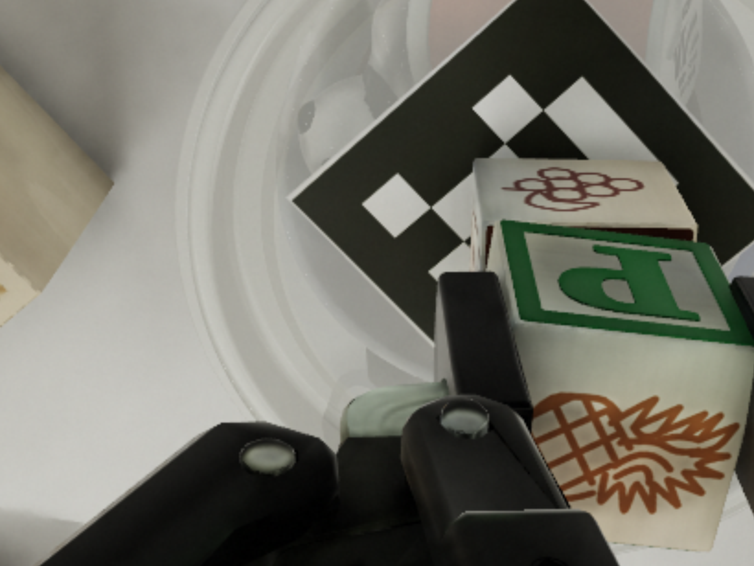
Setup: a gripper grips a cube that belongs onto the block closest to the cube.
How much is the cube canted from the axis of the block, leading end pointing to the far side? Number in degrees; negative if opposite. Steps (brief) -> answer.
If it were straight, the cube would be seen about 25° from end-on
It's seen about 29° from end-on
Its rear end leans 29 - 25 = 4° to the far side, so its leading end points to the near side
So: -4

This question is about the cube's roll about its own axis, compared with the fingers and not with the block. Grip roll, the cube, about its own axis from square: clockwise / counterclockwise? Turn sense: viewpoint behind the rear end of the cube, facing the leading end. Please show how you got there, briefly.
Across its leading end, its midline runs from (477, 313) to (688, 337)
Square in the fingers, that would run from (476, 323) to (689, 327)
So it's rolled about 6° clockwise
So: clockwise

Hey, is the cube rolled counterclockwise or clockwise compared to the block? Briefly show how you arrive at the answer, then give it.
Across its leading end, its midline runs from (477, 313) to (688, 337)
Matched to the block, that would run from (476, 324) to (690, 326)
So it's rolled about 7° clockwise
So: clockwise

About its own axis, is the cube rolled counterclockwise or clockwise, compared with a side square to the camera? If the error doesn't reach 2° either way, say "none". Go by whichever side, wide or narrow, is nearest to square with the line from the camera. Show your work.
Across its leading end, its midline runs from (477, 313) to (688, 337)
Square to the camera, that would run from (480, 354) to (688, 296)
So it's rolled about 25° clockwise
So: clockwise

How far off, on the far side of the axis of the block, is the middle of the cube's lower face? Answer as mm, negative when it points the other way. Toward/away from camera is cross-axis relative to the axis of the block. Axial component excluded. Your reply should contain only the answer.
-0.6

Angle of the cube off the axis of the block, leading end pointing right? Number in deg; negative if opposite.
0

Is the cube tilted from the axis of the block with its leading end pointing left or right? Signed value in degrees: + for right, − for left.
0
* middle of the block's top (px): (583, 322)
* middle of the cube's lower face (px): (583, 325)
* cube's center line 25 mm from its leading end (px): (611, 423)
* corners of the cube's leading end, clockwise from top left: (494, 216), (712, 241), (665, 427), (461, 405)
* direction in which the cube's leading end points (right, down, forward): [-0.01, -0.41, 0.91]
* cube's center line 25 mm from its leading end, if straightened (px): (607, 411)
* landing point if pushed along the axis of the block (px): (581, 318)
